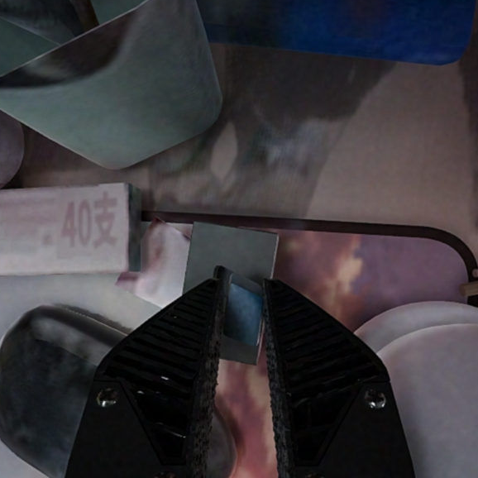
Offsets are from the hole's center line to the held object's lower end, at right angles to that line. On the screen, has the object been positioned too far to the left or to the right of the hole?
It has been positioned too far to the right.
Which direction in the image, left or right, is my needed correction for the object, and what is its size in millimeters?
Left, 7 mm
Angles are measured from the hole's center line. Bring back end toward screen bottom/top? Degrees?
Toward screen top, 12.8°
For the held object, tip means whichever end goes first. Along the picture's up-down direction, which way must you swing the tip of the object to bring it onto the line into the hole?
Downward
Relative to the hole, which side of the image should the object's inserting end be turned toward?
Right
